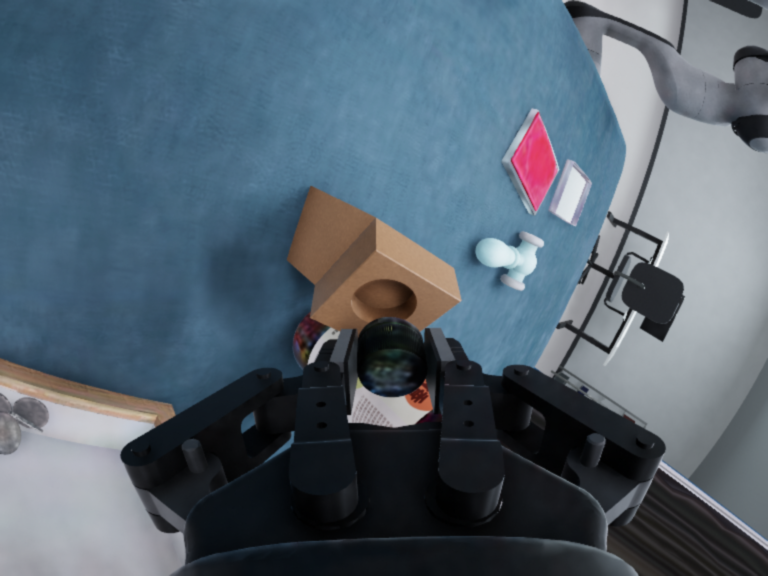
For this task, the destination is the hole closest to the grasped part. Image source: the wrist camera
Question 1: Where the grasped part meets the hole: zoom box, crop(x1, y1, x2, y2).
crop(290, 220, 480, 410)
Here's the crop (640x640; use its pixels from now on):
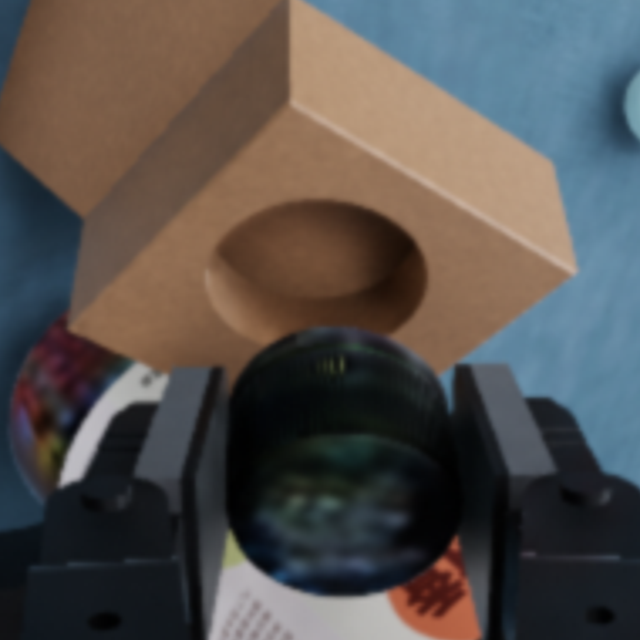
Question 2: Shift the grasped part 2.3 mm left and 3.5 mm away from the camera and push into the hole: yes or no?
No. Tilt the grasped part's back end 12 degrees away from the camera, pivoting on its leading end. Then make that move, and slide it straight in.
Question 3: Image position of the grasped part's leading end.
(338, 412)
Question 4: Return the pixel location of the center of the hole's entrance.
(317, 282)
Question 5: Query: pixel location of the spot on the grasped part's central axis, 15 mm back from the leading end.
(343, 492)
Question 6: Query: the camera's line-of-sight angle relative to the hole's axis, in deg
48
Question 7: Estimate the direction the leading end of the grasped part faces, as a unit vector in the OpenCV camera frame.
[-0.03, -0.55, 0.83]
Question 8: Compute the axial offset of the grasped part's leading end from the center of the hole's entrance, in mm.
26.9
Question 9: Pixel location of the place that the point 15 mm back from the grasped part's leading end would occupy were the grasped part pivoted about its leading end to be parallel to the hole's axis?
(342, 507)
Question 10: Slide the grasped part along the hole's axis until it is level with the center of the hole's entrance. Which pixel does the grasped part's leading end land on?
(332, 265)
